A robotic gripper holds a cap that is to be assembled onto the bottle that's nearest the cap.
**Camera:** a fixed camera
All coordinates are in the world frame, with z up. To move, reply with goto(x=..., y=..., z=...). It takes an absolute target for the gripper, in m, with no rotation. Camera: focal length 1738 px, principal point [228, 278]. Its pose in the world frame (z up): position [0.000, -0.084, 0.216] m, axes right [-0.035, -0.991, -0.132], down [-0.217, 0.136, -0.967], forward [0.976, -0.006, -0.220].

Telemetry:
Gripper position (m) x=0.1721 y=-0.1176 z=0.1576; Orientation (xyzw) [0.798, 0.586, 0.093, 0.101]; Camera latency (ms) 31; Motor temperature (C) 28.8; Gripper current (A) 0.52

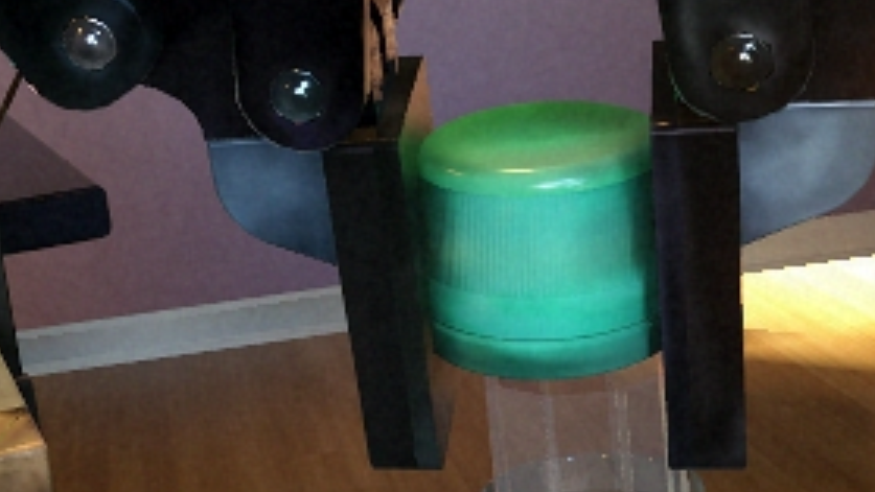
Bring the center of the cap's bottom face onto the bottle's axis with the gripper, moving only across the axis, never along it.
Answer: goto(x=0.1744, y=-0.1205, z=0.1576)
